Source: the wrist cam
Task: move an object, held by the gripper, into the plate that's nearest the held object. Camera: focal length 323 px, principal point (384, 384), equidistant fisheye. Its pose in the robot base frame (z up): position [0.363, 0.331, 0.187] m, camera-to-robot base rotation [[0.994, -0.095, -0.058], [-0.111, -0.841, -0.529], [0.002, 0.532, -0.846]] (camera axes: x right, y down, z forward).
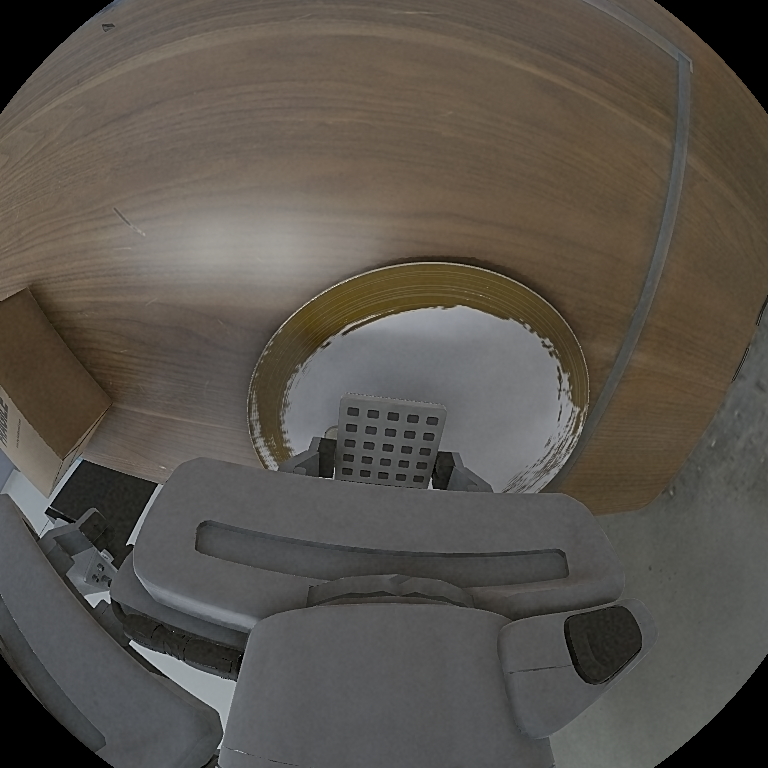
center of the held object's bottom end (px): (384, 457)
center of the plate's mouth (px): (425, 447)
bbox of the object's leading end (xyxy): [334, 391, 444, 507]
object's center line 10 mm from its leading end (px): (384, 466)
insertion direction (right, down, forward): [0.00, -0.53, 0.85]
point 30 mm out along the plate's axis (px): (429, 477)
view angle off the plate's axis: 44°
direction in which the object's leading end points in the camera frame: [0.00, -0.38, 0.92]
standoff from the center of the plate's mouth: 32.2 mm
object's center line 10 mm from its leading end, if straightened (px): (384, 469)
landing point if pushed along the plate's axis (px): (384, 423)
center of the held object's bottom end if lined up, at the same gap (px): (429, 480)

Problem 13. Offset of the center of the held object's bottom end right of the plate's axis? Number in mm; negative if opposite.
-27.2

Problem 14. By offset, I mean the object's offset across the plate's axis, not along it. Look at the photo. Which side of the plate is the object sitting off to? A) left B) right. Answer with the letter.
A

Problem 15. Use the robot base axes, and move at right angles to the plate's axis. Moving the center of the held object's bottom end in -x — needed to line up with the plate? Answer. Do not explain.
no

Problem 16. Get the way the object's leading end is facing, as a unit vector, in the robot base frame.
[-0.02, -0.17, -0.99]

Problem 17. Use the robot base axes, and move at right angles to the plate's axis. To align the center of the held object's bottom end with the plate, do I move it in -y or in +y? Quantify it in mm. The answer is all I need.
-y, 25.7 mm

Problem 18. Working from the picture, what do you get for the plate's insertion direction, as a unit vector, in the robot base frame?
[0.00, 0.00, -1.00]

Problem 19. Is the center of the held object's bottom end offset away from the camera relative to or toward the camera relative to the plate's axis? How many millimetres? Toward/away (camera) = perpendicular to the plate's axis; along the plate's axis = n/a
toward, 25.4 mm

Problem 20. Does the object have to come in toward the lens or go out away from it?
out

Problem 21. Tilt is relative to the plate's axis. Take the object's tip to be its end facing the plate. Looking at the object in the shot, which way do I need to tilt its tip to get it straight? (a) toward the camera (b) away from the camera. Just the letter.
a

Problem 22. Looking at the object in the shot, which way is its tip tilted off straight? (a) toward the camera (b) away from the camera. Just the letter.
b
